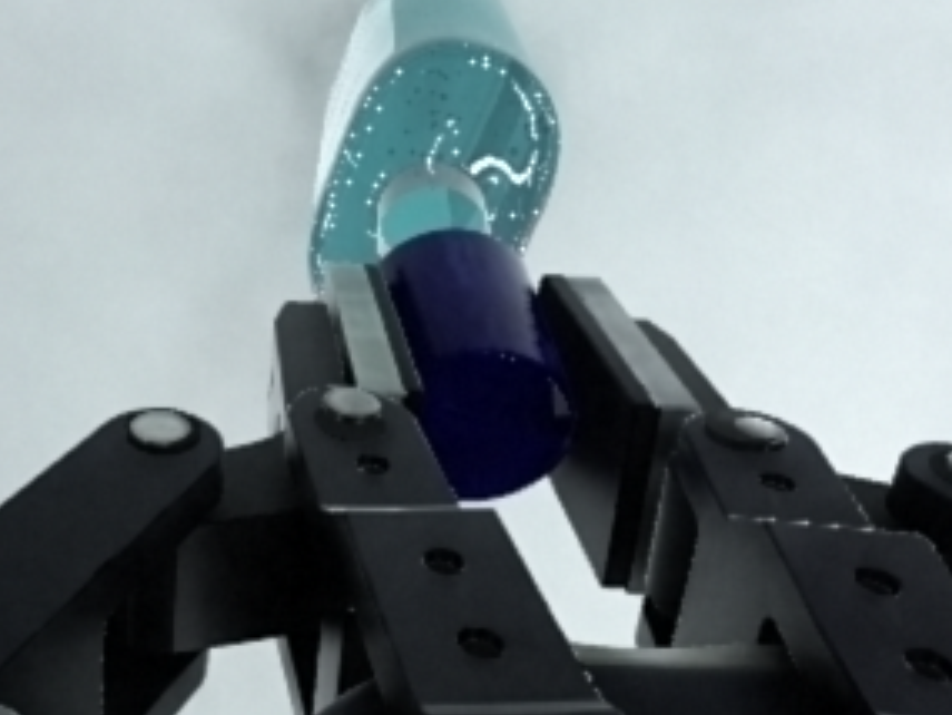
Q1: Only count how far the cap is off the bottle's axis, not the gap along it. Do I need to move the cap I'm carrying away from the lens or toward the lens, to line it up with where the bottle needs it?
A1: I need to move it toward the lens.
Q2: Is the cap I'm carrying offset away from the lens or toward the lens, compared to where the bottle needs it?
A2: It's offset away from the lens.
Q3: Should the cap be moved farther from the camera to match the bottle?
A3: No
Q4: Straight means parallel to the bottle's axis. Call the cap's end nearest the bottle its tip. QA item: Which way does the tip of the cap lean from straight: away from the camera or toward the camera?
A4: The tip leans 14° toward the camera.
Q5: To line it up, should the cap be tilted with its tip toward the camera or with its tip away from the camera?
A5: Tilt it 14° with its tip away from the camera.
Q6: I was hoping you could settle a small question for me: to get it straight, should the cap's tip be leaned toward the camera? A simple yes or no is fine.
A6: No
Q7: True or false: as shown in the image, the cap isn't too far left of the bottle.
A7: True
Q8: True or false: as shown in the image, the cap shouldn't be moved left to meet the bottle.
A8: False
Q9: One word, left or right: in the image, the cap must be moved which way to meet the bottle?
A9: left
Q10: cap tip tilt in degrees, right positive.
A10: -3
